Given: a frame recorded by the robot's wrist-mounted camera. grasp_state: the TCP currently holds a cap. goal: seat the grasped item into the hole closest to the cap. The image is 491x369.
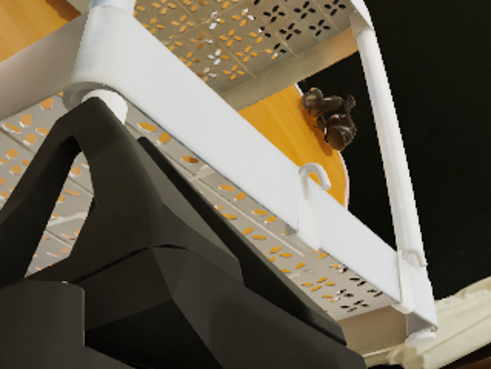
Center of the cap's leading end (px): (105, 103)
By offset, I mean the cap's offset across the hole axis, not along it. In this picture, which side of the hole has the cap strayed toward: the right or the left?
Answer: It has strayed toward the right.
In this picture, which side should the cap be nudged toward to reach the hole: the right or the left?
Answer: It should be nudged toward the left.
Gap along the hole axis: 2 mm
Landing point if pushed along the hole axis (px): (106, 97)
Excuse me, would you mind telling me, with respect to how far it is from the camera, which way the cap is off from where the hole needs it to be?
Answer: Too near the camera
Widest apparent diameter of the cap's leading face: 46 px
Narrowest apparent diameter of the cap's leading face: 28 px
